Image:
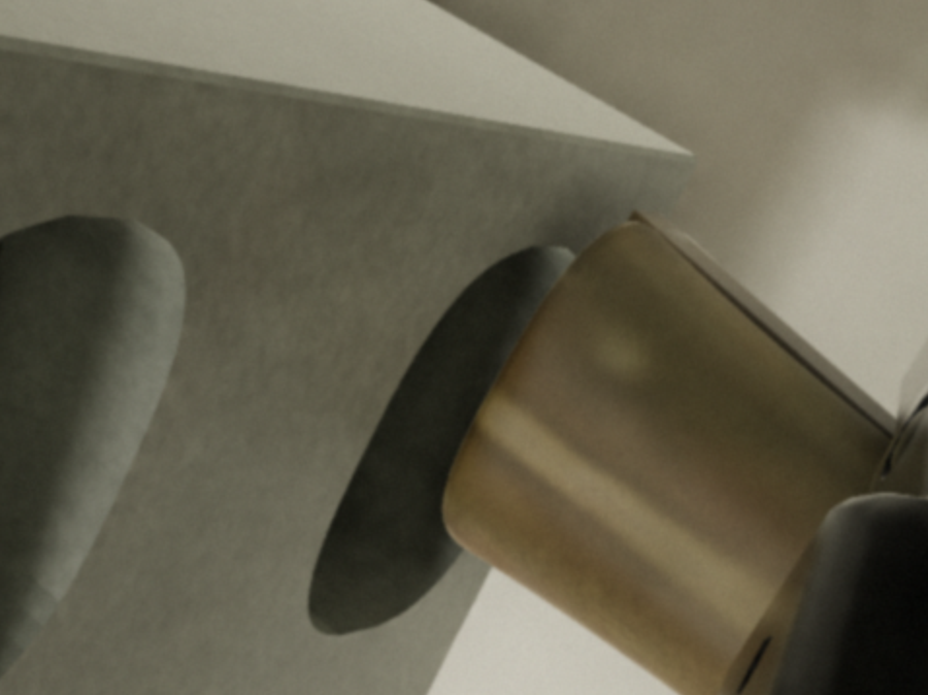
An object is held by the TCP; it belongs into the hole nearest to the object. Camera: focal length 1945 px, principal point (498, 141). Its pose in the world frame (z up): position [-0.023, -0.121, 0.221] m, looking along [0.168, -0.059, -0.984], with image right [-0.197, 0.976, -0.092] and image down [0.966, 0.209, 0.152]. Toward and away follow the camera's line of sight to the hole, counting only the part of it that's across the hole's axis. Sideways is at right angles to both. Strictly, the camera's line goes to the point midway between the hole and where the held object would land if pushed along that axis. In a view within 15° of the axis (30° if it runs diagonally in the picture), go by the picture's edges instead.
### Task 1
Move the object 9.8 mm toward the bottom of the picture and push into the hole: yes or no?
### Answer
No. Tilt the object's back end 4° toward the top of the picture, pivoting on its leading end. Then make that move, and push it straight in.
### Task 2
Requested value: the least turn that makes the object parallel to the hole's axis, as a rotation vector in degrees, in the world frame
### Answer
[-3, -1, 3]
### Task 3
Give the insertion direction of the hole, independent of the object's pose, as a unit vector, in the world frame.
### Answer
[-0.21, -0.86, -0.47]
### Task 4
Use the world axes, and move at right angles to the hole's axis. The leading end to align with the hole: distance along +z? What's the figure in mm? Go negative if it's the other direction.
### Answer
+4.2
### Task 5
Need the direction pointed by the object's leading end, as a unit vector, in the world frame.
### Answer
[-0.26, -0.82, -0.51]
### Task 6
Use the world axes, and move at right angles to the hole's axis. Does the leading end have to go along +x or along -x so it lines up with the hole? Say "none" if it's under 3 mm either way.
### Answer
+x
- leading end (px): (552, 370)
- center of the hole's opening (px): (452, 442)
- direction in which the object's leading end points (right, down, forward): [-0.70, -0.50, 0.50]
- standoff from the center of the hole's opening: 3.2 mm
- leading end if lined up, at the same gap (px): (480, 462)
